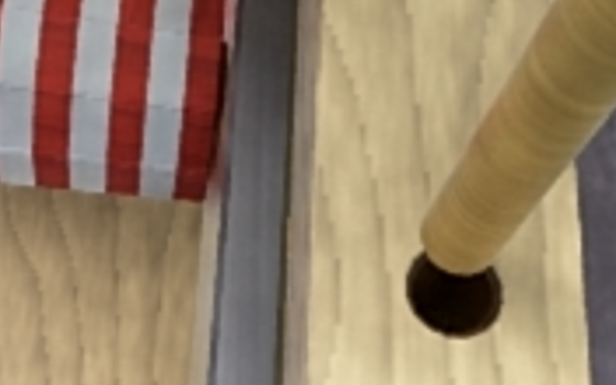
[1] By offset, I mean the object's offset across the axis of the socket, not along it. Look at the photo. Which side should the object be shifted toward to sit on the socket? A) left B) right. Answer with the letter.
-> B
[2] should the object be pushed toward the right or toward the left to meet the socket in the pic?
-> toward the right
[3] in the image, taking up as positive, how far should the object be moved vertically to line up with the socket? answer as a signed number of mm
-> -2.2 mm
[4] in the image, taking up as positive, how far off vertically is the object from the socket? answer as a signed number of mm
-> +2.2 mm
